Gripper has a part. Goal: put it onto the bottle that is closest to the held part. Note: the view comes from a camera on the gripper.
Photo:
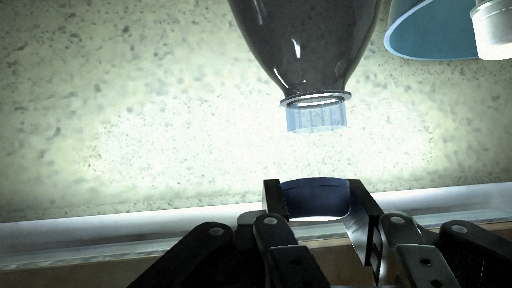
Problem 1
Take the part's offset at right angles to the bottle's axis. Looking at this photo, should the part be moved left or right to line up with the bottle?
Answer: It should be moved right.
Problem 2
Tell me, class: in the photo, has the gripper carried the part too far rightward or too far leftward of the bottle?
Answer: It has carried it too far leftward.
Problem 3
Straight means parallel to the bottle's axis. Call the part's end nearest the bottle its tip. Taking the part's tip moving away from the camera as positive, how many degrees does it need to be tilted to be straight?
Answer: -12°
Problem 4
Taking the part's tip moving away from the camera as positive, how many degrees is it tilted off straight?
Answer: 12°
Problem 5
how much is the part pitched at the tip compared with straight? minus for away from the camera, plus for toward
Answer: -12°
